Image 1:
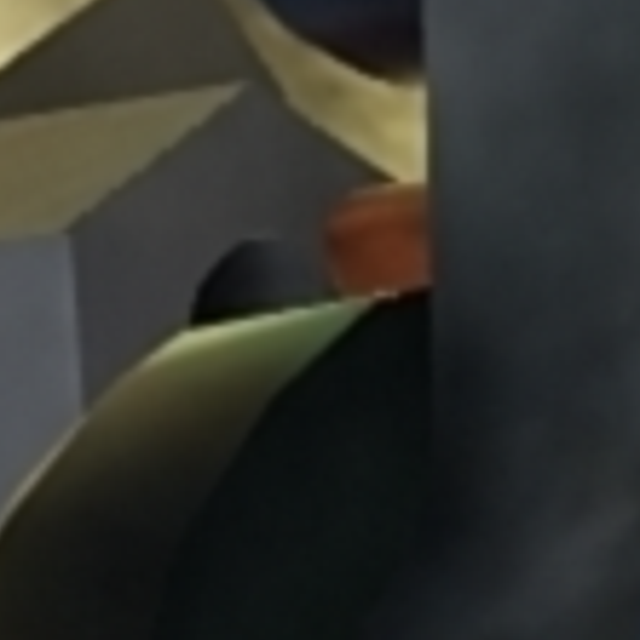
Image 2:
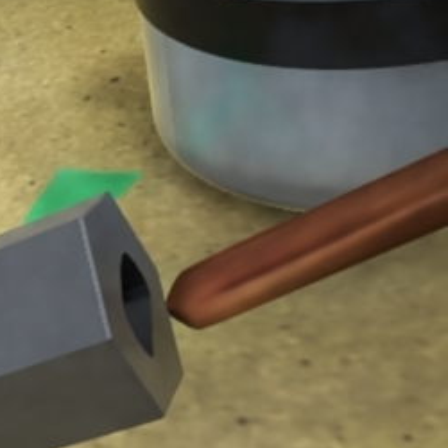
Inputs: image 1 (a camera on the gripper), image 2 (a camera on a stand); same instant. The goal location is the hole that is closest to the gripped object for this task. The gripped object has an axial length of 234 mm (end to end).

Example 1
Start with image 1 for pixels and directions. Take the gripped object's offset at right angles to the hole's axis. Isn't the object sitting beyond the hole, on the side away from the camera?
Yes
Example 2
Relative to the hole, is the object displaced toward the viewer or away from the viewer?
Away from the viewer
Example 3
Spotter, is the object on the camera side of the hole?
No
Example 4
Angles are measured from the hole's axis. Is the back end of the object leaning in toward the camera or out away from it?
toward
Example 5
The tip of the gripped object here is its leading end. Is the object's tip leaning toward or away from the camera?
It's leaning away from the camera.
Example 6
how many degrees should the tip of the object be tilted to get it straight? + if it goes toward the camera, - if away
+6°
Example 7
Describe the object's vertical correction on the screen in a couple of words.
Move it down
